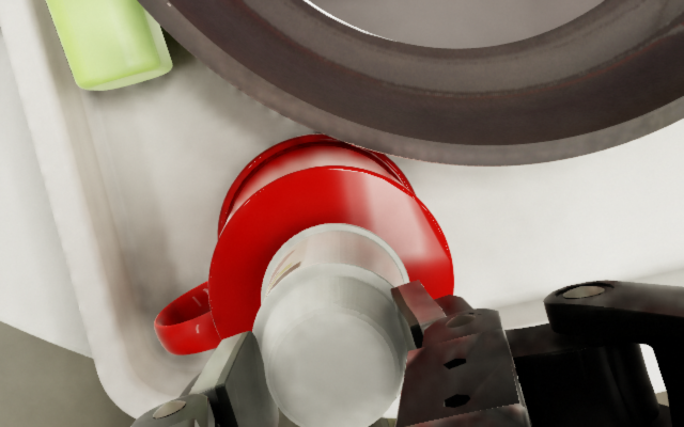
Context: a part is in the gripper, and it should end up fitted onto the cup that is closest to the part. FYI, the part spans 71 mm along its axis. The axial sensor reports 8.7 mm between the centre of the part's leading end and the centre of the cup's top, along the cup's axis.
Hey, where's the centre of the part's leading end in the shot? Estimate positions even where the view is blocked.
[336, 296]
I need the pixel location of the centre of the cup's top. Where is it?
[333, 289]
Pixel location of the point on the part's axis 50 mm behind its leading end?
[334, 343]
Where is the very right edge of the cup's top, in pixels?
[453, 258]
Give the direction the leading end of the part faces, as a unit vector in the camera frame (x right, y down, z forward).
[0.00, -0.09, 1.00]
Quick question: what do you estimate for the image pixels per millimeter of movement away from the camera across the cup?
2.9
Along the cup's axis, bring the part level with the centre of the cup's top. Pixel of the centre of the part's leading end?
[334, 288]
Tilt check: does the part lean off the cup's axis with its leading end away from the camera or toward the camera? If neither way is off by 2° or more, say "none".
Away
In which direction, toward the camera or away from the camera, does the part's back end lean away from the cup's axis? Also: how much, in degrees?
Toward, 7°
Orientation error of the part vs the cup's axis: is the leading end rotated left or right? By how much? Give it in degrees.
Right, 4°
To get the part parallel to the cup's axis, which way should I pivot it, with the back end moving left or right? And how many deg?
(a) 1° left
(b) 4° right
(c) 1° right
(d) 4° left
b
